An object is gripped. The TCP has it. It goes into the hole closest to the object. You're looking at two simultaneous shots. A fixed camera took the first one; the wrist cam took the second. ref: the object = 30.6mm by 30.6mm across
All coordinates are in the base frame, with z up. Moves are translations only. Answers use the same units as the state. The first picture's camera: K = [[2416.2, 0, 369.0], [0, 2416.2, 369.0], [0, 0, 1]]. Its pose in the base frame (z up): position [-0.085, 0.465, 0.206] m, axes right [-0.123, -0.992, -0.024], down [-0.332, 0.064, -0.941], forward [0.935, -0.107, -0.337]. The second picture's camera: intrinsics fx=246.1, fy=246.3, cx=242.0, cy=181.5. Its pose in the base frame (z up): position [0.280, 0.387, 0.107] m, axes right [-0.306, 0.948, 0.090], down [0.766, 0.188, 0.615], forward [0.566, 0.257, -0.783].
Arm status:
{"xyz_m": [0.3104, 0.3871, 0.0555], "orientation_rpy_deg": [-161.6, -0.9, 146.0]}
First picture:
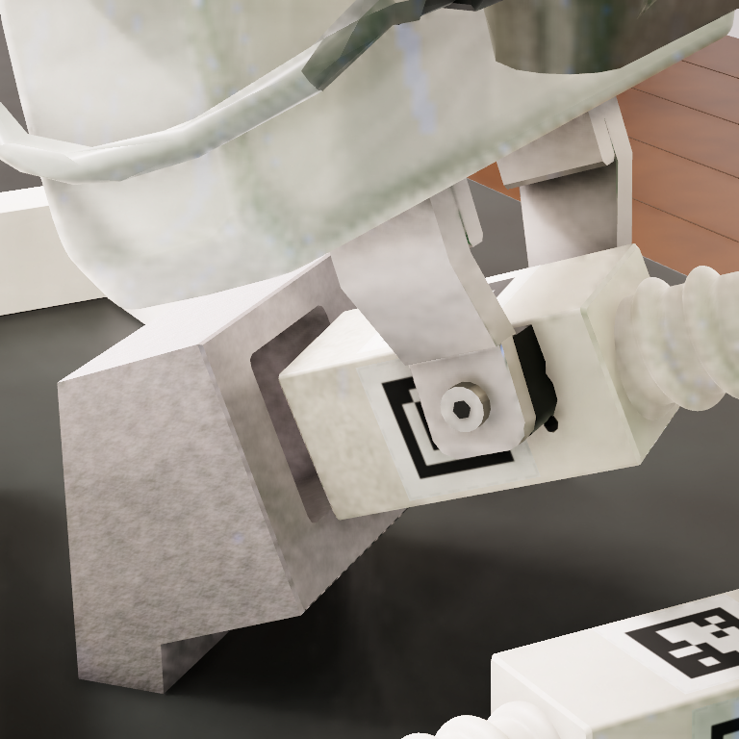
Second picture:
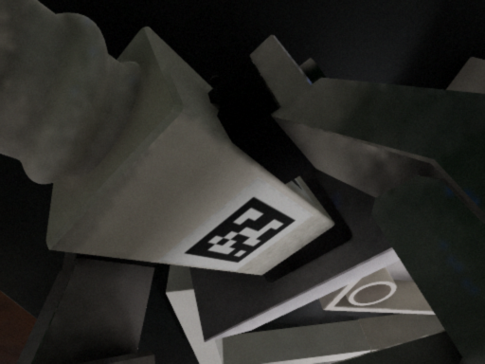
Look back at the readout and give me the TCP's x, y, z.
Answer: [0.3104, 0.3871, 0.0555]
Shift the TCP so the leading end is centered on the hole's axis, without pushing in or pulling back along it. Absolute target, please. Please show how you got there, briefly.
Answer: Now at [0.3104, 0.3871, 0.0555]
Move by [-0.0013, 0.0015, 0.0019]
x: 0.3104 - 0.0013 = 0.3091
y: 0.3871 + 0.0015 = 0.3886
z: 0.0555 + 0.0019 = 0.0574
=> [0.3091, 0.3886, 0.0574]
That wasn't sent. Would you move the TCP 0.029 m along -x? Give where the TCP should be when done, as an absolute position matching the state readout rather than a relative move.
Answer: [0.2814, 0.3871, 0.0555]
